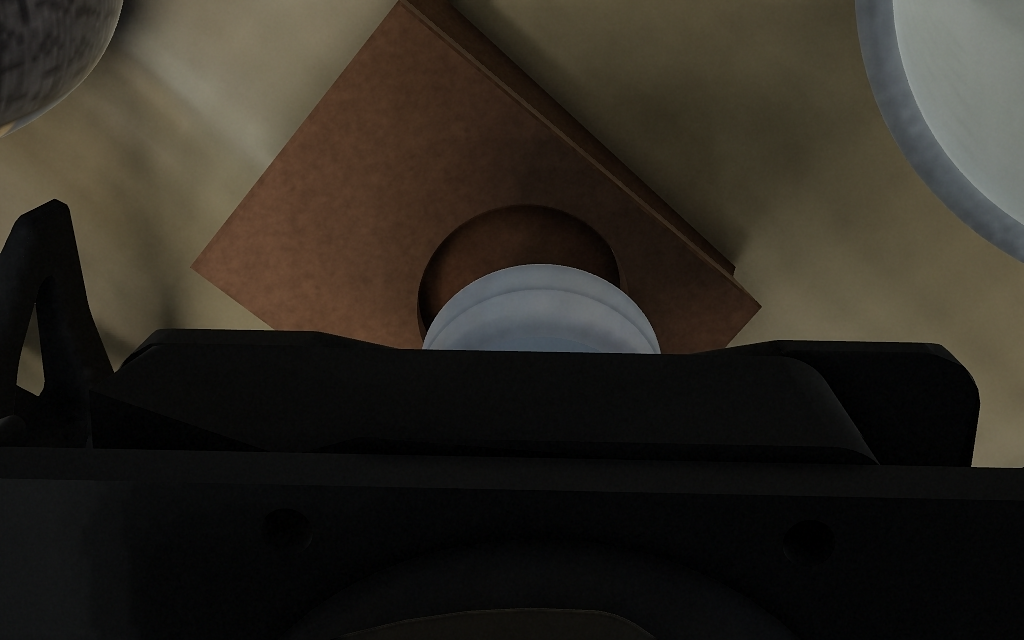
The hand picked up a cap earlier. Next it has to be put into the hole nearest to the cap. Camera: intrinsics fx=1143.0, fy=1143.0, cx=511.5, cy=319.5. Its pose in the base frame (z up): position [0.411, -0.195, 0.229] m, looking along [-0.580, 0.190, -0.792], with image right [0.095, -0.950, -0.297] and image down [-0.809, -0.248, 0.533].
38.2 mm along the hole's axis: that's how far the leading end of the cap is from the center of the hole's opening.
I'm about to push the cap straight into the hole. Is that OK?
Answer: No. Swing the cap's tail end 7° to the right and 9° nearer to the camera, pivoting on its leading end. Then guide it straight in.
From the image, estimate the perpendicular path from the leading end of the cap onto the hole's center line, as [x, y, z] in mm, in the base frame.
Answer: [0.2, 0.4, 0.0]
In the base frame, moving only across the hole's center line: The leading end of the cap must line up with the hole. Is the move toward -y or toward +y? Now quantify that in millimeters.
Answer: 0 mm
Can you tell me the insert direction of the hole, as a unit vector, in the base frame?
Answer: [-0.33, 0.31, -0.89]
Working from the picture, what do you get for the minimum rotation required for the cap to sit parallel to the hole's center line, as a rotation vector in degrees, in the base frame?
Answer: [4, 10, 2]
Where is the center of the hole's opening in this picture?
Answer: (523, 309)
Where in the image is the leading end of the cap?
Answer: (540, 372)
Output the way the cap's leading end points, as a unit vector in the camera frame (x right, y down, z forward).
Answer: [0.02, -0.45, 0.89]
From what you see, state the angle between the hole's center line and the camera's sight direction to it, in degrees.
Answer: 17°
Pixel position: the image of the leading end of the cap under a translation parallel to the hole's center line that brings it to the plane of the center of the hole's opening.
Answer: (525, 310)
